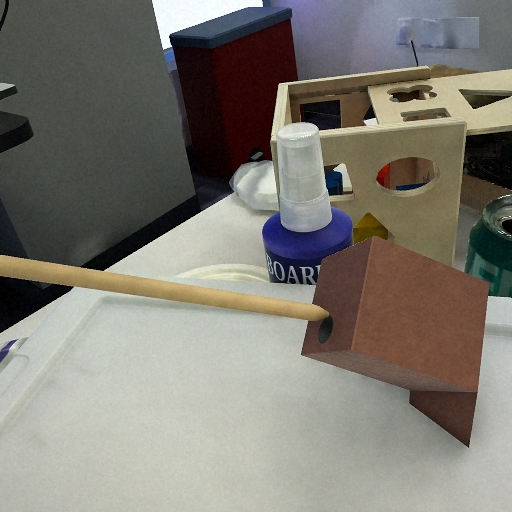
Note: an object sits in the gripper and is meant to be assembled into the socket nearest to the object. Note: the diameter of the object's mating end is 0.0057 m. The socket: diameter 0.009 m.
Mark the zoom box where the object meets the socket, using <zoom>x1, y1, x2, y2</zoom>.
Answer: <zoom>260, 270, 370, 380</zoom>
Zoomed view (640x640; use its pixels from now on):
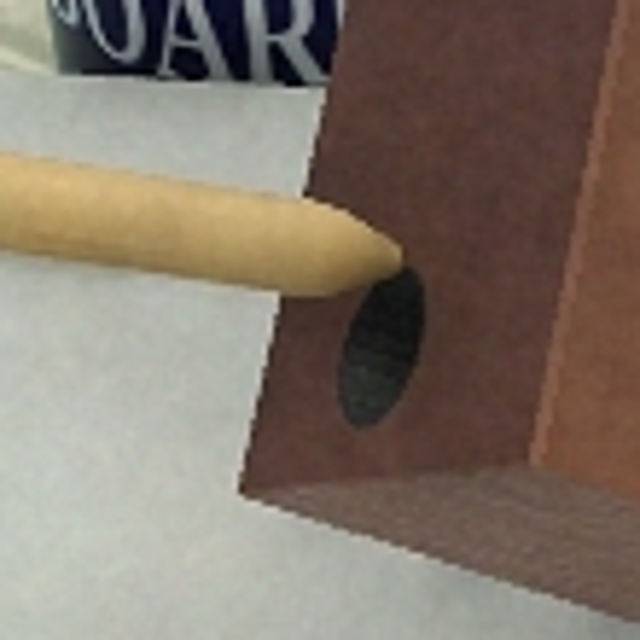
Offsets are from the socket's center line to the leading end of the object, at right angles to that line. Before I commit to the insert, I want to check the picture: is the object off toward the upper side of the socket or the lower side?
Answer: It's off toward the upper side in the picture.
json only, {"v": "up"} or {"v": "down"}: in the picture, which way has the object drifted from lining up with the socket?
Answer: {"v": "up"}
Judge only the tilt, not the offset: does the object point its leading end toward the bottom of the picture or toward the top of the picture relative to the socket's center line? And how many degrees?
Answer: Up, 10°
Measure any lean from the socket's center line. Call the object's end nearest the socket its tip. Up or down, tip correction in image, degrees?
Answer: Down 10°
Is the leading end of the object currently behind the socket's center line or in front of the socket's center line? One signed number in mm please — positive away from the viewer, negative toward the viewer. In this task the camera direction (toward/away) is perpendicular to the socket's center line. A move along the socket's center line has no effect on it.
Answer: -1
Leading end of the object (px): (393, 260)
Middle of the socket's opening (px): (381, 346)
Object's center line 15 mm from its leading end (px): (159, 224)
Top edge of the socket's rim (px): (406, 273)
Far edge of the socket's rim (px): (350, 334)
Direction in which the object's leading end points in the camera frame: [0.94, 0.17, 0.30]
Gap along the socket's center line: 1 mm
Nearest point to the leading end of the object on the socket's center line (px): (361, 339)
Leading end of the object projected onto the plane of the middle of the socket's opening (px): (413, 267)
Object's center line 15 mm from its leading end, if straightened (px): (168, 181)
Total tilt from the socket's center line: 10°
